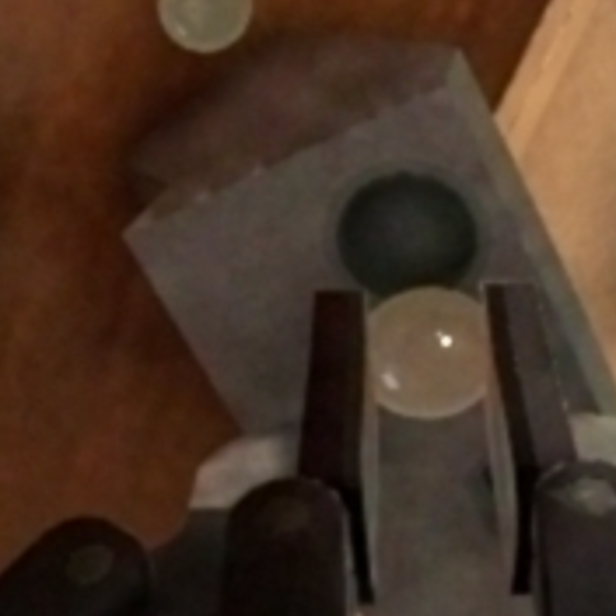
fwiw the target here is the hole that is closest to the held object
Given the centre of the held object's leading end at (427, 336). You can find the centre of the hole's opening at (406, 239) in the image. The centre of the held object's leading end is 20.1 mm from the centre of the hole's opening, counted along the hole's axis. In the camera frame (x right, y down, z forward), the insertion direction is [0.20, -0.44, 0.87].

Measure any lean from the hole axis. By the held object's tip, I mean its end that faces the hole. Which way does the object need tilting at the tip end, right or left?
Right

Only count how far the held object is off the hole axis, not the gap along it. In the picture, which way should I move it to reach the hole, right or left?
left

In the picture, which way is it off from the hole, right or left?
right

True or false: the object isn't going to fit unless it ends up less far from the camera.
True

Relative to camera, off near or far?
Far

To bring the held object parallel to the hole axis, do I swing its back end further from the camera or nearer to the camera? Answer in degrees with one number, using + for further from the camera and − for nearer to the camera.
-6

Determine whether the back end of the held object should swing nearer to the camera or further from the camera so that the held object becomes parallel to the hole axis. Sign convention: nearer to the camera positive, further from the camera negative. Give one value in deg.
6
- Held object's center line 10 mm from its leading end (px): (429, 382)
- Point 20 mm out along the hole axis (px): (387, 295)
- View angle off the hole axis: 23 degrees
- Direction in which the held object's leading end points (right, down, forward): [0.06, -0.57, 0.82]
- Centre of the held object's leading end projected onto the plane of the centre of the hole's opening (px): (441, 276)
